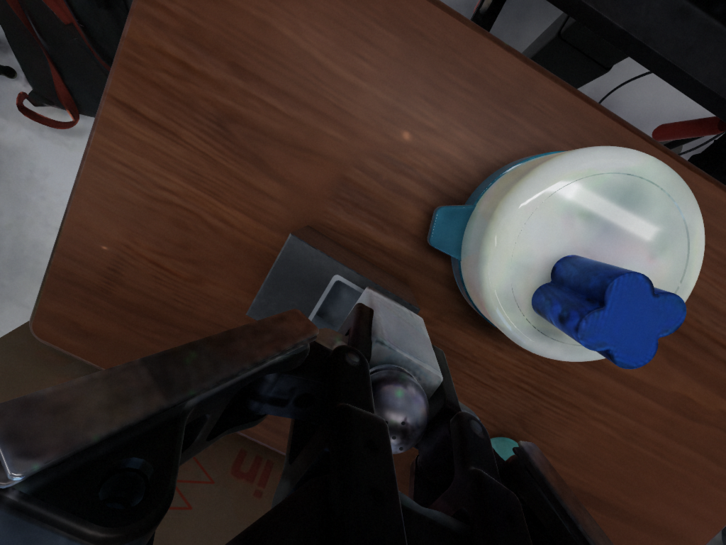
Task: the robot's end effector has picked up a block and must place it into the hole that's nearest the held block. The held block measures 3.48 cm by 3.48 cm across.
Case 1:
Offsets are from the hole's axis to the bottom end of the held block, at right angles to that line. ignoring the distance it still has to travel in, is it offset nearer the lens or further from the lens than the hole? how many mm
nearer the lens, 4.8 mm
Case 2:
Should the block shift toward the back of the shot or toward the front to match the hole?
Toward the back
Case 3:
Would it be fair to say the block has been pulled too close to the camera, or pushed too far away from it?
pulled
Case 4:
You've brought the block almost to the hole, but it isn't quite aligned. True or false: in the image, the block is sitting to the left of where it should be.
False
